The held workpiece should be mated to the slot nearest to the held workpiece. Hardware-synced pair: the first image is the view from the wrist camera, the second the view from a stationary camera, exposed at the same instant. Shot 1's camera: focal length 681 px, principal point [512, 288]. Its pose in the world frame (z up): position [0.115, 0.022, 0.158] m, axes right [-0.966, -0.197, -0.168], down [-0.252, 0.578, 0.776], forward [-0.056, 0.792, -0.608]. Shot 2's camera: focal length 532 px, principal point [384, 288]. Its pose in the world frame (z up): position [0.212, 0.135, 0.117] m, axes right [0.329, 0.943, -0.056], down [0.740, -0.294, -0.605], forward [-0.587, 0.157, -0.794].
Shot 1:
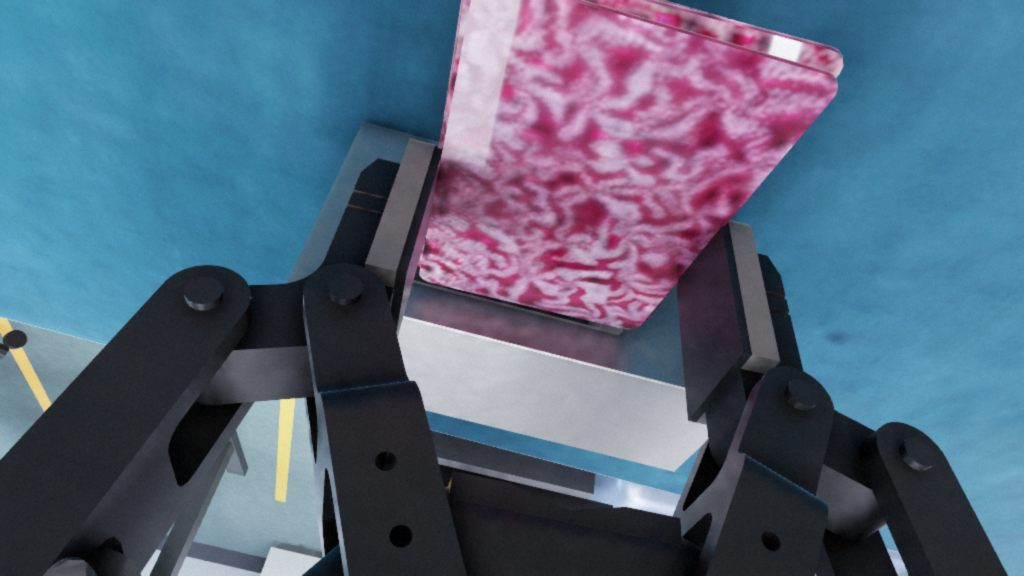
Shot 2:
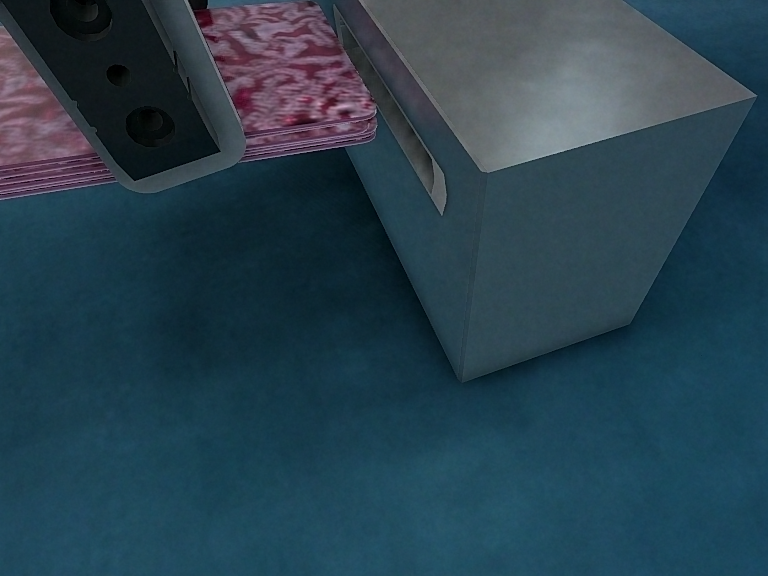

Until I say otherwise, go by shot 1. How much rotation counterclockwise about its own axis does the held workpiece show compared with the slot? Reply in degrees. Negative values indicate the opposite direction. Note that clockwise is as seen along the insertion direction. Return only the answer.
2
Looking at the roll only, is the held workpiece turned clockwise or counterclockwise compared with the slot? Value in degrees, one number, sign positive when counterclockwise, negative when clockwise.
2
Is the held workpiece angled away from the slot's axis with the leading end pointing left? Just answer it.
yes
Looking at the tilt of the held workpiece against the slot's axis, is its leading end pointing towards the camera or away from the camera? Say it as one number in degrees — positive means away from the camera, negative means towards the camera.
6
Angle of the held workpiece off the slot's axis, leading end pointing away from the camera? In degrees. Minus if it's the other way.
6
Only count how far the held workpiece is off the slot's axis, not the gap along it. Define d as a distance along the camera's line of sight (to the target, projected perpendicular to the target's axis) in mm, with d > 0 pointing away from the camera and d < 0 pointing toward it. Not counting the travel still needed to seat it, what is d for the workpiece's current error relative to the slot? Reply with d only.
-2.9
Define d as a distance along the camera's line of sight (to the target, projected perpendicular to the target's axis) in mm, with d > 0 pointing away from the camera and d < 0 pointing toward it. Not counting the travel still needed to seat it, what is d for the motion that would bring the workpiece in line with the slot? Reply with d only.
2.9
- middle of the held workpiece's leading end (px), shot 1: [530, 297]
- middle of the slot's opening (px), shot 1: [490, 285]
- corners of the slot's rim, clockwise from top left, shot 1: [379, 243], [603, 301], [600, 328], [369, 268]
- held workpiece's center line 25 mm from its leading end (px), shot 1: [555, 244]
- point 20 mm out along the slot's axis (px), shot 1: [504, 237]
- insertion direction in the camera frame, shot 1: [-0.20, 0.58, 0.79]
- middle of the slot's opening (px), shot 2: [380, 95]
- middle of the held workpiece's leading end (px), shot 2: [344, 60]
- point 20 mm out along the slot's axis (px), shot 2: [293, 117]
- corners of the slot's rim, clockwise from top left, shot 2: [339, 14], [434, 163], [433, 199], [343, 48]
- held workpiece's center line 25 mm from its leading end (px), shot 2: [232, 73]
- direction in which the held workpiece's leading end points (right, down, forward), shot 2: [0.95, -0.21, 0.23]
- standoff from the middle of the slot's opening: 0.47 cm
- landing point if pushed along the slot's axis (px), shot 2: [364, 55]
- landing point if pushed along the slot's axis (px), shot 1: [526, 307]
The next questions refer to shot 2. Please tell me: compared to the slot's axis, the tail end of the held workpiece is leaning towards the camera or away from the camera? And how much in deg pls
2° towards
